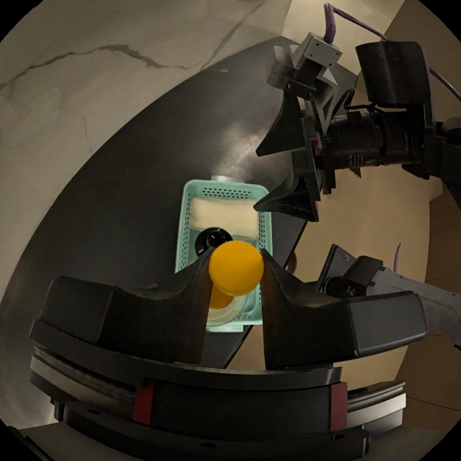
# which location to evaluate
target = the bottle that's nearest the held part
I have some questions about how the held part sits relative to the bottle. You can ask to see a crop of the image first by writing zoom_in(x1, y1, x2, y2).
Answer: zoom_in(170, 220, 300, 350)
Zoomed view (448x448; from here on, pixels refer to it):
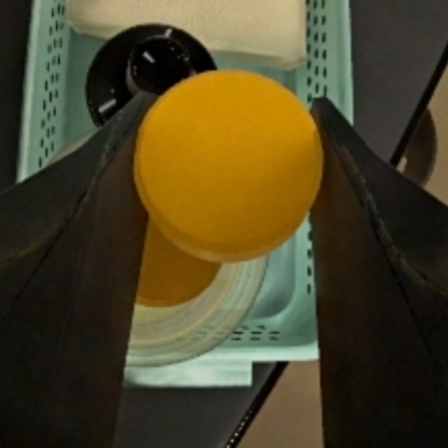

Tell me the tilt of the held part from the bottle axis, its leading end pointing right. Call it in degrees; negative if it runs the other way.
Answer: 10

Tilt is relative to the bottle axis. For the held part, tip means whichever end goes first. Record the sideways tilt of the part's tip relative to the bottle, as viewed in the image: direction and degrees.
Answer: Right, 10°

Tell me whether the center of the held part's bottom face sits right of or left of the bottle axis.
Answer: Right

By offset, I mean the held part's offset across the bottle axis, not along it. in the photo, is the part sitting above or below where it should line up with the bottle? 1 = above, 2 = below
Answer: 1

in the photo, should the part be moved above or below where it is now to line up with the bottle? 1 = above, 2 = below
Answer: 2

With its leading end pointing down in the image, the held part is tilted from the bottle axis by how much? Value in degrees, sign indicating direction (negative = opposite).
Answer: 8

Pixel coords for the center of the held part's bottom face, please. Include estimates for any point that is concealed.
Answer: (228, 177)

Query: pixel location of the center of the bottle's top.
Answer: (161, 240)

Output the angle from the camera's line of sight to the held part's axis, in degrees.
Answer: 14°

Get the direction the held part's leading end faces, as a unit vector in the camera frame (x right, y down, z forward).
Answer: [0.04, 0.43, 0.90]

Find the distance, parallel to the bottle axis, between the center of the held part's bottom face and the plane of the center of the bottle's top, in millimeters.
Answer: Hard to tell from nearly end-on: about 15 to 31 mm. A look from the side would help.

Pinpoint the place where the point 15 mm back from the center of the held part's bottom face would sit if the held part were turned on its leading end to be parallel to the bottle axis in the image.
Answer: (243, 168)

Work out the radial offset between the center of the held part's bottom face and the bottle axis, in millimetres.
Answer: 16.0 mm
